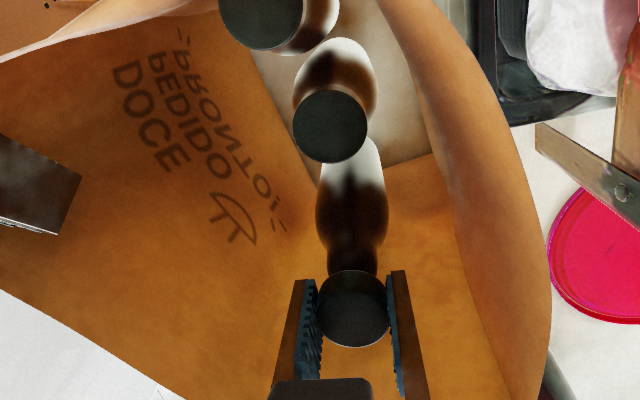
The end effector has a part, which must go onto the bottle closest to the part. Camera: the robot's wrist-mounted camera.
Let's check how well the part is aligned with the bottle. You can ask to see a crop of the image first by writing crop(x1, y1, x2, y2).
crop(290, 220, 410, 340)
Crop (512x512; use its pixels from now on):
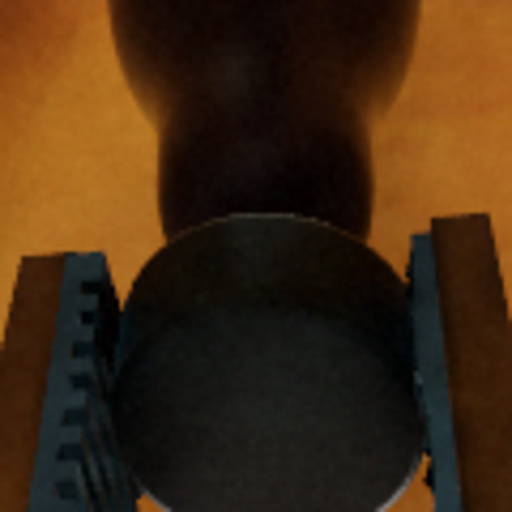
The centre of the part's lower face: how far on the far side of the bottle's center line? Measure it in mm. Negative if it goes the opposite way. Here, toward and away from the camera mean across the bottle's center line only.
-4.5
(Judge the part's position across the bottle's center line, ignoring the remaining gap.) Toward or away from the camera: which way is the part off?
Toward the camera
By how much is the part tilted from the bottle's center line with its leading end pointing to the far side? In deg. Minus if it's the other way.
0
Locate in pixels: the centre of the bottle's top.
(265, 240)
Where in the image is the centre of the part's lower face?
(269, 330)
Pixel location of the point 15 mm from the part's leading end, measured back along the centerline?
(266, 434)
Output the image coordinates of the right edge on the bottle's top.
(356, 240)
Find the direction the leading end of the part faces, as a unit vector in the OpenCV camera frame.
[0.10, -0.44, 0.89]
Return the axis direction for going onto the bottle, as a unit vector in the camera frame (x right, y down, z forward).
[0.07, -0.45, 0.89]
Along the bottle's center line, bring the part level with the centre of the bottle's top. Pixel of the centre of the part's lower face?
(267, 209)
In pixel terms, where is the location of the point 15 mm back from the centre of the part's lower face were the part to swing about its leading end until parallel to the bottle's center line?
(271, 435)
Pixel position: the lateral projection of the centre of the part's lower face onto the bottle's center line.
(267, 363)
